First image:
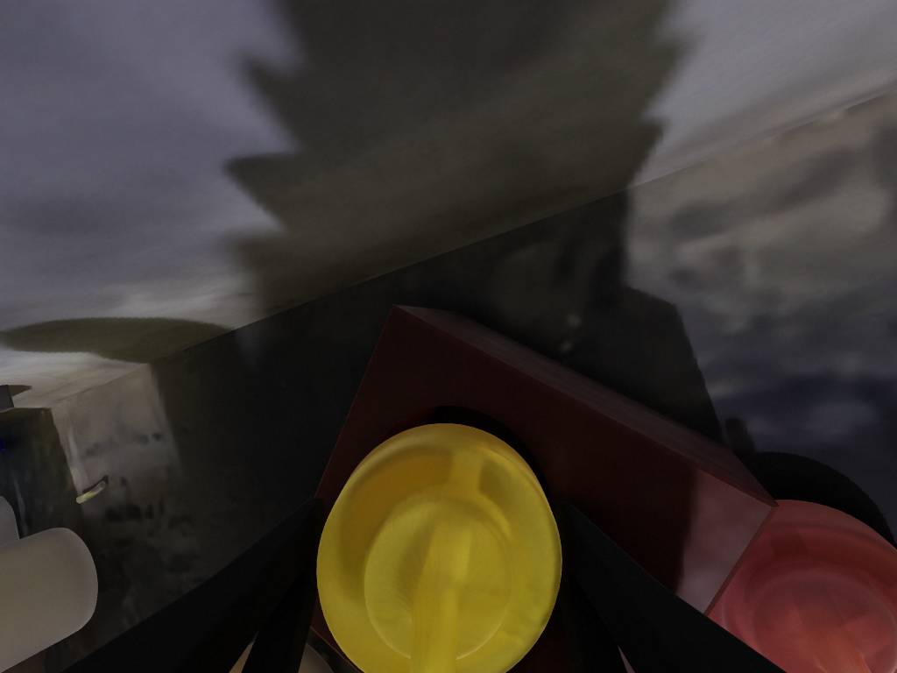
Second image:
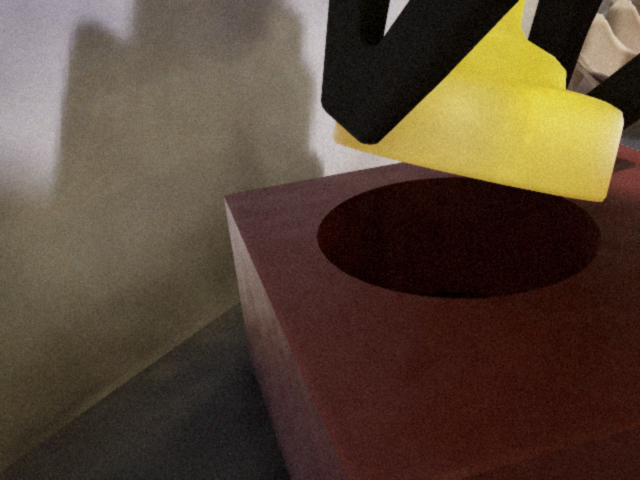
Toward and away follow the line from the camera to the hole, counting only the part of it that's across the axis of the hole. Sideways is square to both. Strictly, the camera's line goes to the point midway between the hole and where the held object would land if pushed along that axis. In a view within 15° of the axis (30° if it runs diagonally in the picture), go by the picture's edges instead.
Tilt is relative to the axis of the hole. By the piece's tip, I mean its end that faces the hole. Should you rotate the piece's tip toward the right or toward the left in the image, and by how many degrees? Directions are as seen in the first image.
Toward the right, 17°
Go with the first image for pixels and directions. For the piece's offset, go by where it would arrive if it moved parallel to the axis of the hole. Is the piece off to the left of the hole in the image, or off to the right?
It's off to the right.
